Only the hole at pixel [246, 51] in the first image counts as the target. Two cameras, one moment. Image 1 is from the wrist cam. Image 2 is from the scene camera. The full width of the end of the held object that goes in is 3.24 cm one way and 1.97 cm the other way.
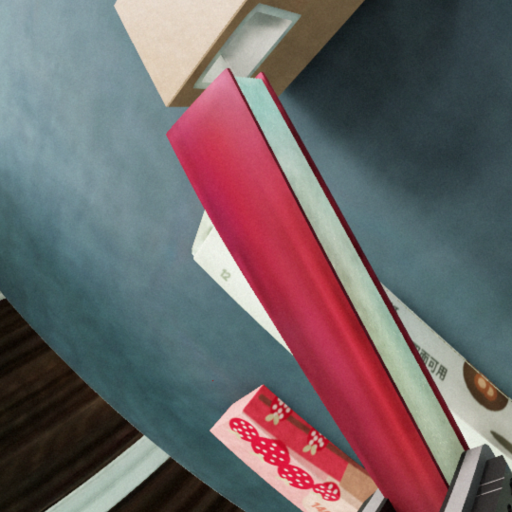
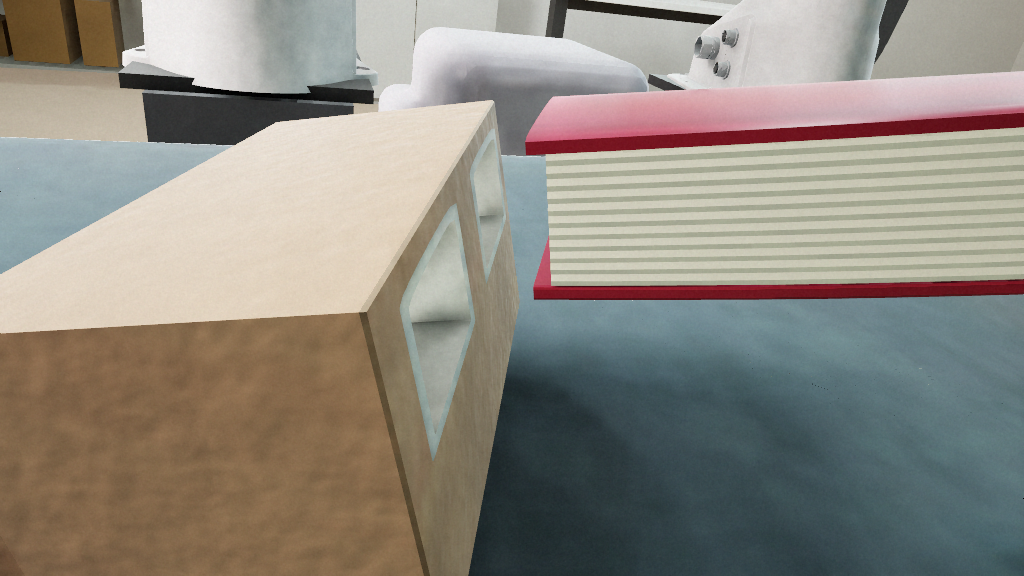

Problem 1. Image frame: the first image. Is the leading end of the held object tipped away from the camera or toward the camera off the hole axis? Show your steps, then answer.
Leading end at [213, 103]
50 mm back along its center line: [295, 241]
If it were straight, that would be at [295, 240]
The difference has a component of 1.7 px away from the camera
At about 0.57 px/mm, that's 1.7 / 0.57 = 3.0 mm
Its tail end leans asin(3.0 / 50) = 3° that way, so its leading end points toward the camera
=> toward
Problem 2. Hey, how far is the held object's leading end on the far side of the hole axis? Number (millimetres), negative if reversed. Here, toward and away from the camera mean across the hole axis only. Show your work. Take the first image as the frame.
The first image: leading end at [213, 103], hole at [246, 51]
The second image: leading end at [543, 184], hole at [445, 313]
Let g be the gap along the axis, d the offset away from the first image's camera, and s the offset to the right in the first image
s ≈ -18.9 mm
In the first image it looks 7.4 mm out along the axis: 0.85 g + 0.53 d + 0.04 s = 7.4
In the second image it looks -16.2 mm across the axis (down is positive): 1.0 d + 0.09 s = -16.2
Solving: g = 18.6 mm, d = -14.5 mm
=> -14.5
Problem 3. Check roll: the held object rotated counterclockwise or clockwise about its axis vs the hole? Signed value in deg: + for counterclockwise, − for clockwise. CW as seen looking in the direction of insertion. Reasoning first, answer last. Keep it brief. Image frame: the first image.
Across its leading end, its midline runs from [185, 133] to [245, 68]
Matched to the hole, that would run from [187, 133] to [243, 68]
So it's rolled about 3° clockwise
=> -3
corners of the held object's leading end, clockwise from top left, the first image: [224, 66], [263, 71], [204, 132], [164, 134]
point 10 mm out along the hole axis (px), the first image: [260, 70]
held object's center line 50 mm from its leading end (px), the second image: [956, 173]
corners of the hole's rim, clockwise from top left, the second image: [453, 212], [471, 320], [435, 436], [407, 303]
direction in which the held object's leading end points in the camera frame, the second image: [-0.99, 0.00, 0.15]
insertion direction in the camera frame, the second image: [-0.99, 0.06, 0.14]
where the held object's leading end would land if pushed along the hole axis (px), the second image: [407, 195]
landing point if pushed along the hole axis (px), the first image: [188, 61]
